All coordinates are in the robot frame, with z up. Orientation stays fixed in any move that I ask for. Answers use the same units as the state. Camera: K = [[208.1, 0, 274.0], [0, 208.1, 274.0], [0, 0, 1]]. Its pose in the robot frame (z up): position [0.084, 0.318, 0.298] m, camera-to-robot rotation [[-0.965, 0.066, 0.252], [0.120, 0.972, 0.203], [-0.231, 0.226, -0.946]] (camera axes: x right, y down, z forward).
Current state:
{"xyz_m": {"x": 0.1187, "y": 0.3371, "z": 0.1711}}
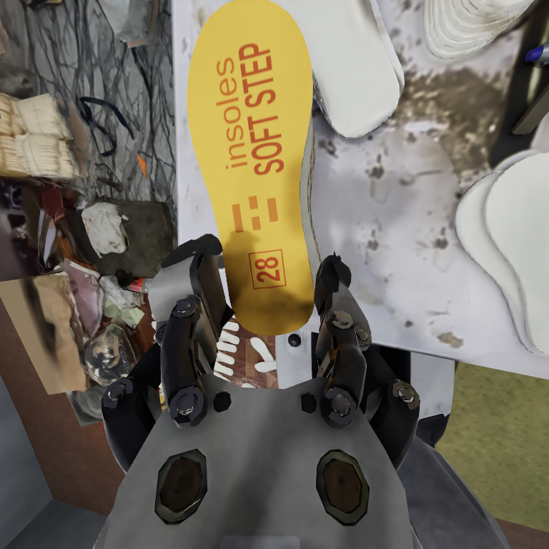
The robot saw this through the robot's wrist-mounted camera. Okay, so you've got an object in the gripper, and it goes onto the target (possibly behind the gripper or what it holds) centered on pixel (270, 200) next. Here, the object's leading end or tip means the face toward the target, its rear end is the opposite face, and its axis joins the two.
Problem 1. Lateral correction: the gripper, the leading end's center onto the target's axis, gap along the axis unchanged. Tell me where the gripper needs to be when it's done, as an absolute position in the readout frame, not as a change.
{"x": 0.1177, "y": 0.3421, "z": 0.1711}
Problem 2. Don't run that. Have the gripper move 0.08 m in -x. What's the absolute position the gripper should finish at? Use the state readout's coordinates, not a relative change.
{"x": 0.0387, "y": 0.3371, "z": 0.1711}
